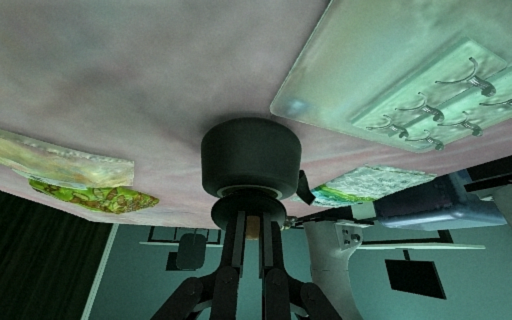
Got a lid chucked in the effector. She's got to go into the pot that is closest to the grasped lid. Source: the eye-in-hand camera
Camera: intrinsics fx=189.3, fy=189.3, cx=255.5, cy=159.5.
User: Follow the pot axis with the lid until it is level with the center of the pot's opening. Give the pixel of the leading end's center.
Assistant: (249, 193)

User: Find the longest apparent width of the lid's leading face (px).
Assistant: 50 px

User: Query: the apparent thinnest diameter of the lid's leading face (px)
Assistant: 30 px

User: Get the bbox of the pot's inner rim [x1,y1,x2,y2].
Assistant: [221, 186, 277, 202]

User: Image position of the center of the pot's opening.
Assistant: (249, 195)

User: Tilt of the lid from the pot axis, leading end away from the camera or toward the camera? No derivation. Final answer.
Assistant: away

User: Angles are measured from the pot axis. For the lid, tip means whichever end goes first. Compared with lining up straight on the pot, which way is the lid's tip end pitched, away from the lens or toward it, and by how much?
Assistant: Away from the lens, 23°

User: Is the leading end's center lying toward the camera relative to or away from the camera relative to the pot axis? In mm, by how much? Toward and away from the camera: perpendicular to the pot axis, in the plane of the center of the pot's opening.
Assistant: Hard to tell from this view: probably between 14.0 mm toward and 0.0 mm. I'd look again from closer, or from another side.

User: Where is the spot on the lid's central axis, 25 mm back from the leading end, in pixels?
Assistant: (248, 232)

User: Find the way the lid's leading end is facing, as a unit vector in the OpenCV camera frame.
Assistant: [0.00, -0.66, 0.75]
